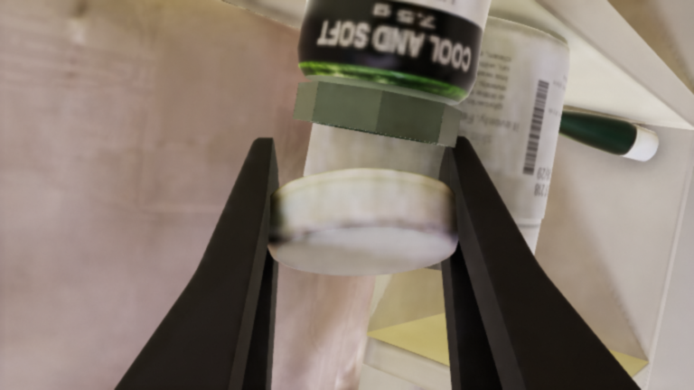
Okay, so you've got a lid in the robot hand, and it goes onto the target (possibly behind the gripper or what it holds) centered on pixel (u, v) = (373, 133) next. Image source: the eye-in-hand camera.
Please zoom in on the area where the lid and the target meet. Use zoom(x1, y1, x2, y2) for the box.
zoom(210, 80, 490, 360)
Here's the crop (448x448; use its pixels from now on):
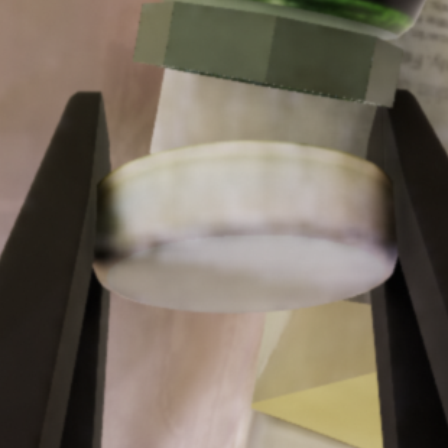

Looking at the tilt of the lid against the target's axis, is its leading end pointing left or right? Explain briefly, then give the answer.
Leading end at [242, 197]
10 mm back along its center line: [245, 286]
If it were straight, that would be at [226, 286]
The difference has a component of 17.9 px right
At about 9.3 px/mm, that's 17.9 / 9.3 = 1.9 mm
Its rear end leans asin(1.9 / 10) = 11° that way, so its leading end points left
Answer: left

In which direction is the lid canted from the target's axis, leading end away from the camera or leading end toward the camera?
away

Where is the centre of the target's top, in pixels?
[262, 84]

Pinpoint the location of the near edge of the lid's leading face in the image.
[237, 137]

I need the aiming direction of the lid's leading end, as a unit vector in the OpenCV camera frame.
[-0.02, -0.93, 0.36]

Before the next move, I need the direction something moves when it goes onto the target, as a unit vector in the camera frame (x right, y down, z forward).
[0.18, -0.98, -0.08]

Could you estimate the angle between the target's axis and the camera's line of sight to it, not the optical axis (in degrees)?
89 degrees

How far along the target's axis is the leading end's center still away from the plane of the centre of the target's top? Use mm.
12.4 mm

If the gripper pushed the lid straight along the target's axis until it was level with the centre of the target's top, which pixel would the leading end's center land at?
[263, 85]
